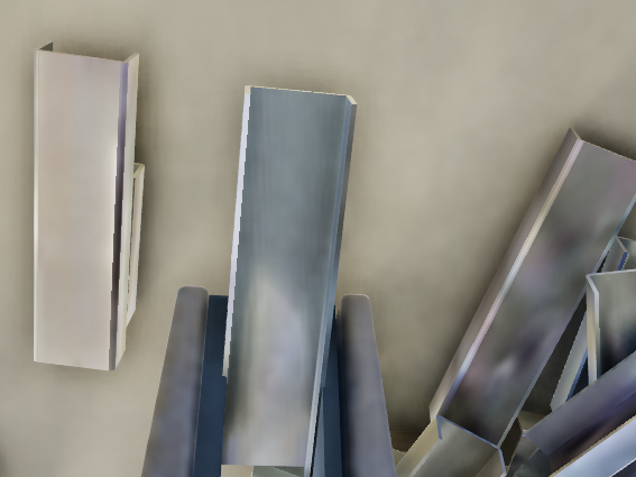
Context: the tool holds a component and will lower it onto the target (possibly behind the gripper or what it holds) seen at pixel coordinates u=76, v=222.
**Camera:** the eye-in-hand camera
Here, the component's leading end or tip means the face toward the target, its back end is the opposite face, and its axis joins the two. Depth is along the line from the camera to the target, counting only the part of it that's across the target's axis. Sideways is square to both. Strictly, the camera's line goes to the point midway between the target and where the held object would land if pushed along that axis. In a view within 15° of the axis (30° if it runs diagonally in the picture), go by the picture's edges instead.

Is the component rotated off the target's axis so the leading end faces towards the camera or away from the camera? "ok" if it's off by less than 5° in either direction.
Away

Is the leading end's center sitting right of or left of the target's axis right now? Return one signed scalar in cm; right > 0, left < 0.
2.79

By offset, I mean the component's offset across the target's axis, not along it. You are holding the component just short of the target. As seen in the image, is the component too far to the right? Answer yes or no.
Yes

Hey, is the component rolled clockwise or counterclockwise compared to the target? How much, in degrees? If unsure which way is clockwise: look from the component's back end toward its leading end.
Counterclockwise, 1°

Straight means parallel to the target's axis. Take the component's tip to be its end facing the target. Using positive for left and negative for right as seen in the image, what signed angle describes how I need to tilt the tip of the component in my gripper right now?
-4°

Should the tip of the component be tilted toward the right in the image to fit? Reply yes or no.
yes

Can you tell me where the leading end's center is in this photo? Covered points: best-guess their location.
[279, 287]

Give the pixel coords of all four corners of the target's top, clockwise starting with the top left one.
[30, 48], [128, 61], [116, 372], [30, 362]

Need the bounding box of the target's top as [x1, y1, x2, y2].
[30, 48, 128, 372]

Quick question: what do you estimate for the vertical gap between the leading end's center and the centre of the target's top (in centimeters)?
1.62 cm

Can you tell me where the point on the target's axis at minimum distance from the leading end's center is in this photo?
[35, 273]

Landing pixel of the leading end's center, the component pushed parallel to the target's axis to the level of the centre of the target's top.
[290, 235]

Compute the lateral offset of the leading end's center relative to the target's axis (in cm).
3.07 cm
